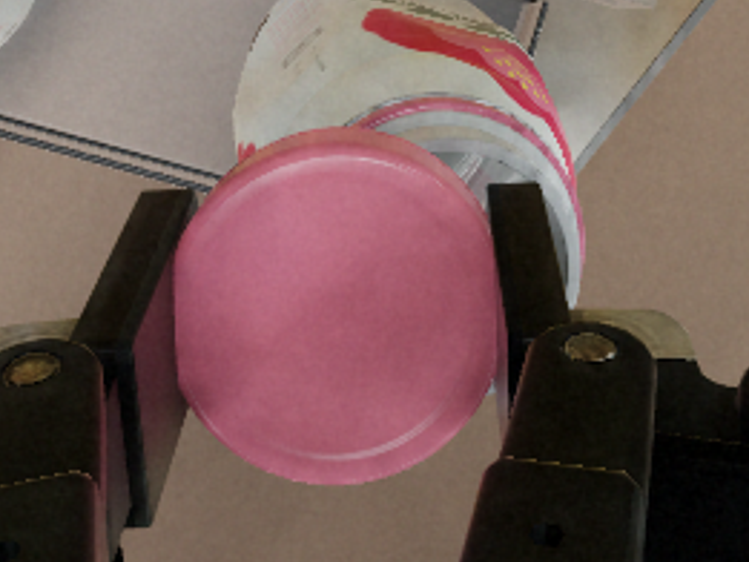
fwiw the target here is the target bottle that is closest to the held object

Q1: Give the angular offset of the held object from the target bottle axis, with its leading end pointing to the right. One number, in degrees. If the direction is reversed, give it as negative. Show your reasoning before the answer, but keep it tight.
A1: Leading end at (341, 289)
10 mm back along its center line: (336, 312)
If it were straight, that would be at (344, 314)
The difference has a component of 7.3 px to the left
At about 8.76 px/mm, that's 7.3 / 8.76 = 0.8 mm
Its back end leans asin(0.8 / 10) = 5° that way, so its leading end points to the right
=> 5
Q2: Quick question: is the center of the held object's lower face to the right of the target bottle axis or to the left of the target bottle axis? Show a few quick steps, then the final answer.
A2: Leading end at (341, 289), target bottle at (449, 271)
Gap along the axis ≈ 3.8 mm
Pushed straight on, it lands at (340, 280)
Its miss has a component of 108.1 px to the left
Scale that way ≈ 7.93 px/mm
Offset = 108.1 / 7.93 = 13.6 mm
=> left
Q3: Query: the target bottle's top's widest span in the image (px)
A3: 274 px
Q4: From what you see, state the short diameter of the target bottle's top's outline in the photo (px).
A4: 262 px
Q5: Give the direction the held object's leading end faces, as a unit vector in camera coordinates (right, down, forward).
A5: [-0.03, -0.01, 1.00]
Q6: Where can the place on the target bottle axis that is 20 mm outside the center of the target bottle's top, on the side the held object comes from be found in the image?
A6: (471, 319)
